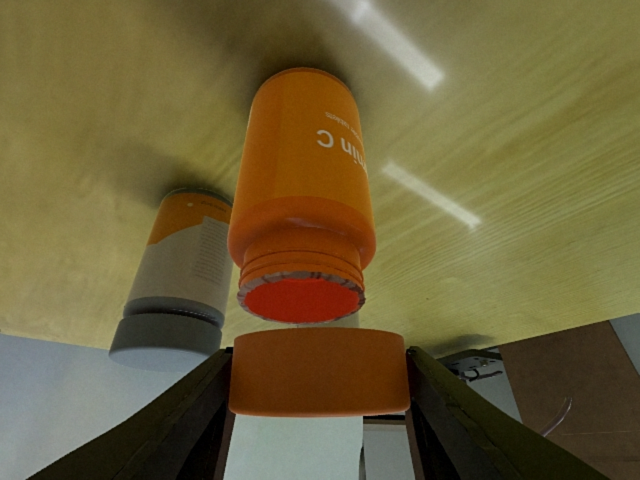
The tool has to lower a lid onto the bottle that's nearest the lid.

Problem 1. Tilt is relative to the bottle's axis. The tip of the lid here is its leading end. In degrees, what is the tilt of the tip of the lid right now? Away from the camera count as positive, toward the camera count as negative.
-10°

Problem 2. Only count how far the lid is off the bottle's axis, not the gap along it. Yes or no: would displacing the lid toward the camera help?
Yes

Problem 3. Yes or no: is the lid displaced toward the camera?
No

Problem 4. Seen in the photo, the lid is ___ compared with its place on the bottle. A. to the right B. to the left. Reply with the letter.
A

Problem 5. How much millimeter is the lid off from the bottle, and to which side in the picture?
5.3 mm to the right
